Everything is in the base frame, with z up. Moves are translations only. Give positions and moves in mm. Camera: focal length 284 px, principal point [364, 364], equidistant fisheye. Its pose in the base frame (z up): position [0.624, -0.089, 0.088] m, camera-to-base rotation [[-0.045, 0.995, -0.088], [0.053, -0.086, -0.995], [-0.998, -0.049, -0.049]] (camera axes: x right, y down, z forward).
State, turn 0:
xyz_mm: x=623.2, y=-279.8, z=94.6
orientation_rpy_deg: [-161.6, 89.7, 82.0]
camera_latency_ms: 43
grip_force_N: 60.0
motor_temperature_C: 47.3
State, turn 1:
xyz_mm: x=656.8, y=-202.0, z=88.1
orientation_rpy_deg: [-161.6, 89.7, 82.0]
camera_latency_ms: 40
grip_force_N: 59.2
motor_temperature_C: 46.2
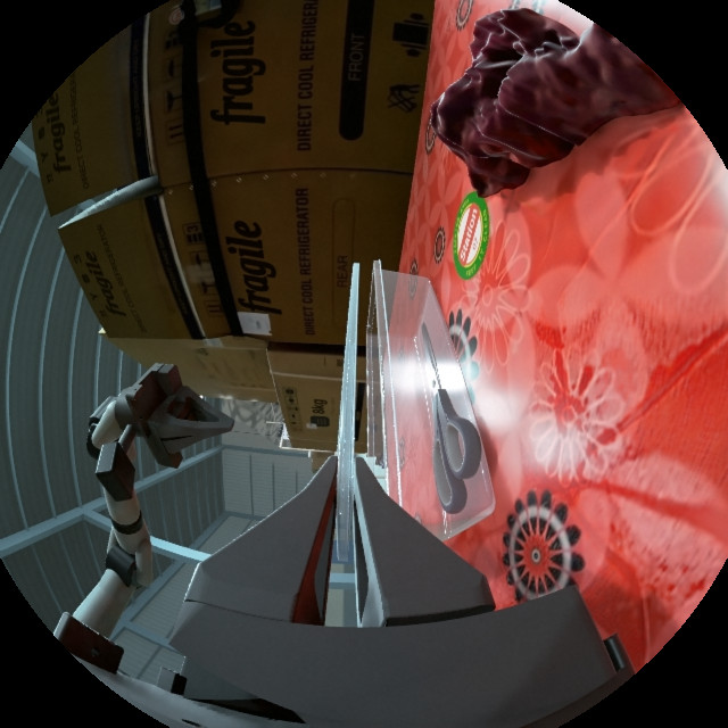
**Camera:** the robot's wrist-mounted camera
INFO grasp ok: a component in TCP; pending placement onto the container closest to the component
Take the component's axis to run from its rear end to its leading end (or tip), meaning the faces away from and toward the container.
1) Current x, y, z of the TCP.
x=656.8, y=-202.0, z=88.1

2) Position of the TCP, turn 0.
x=623.2, y=-279.8, z=94.6
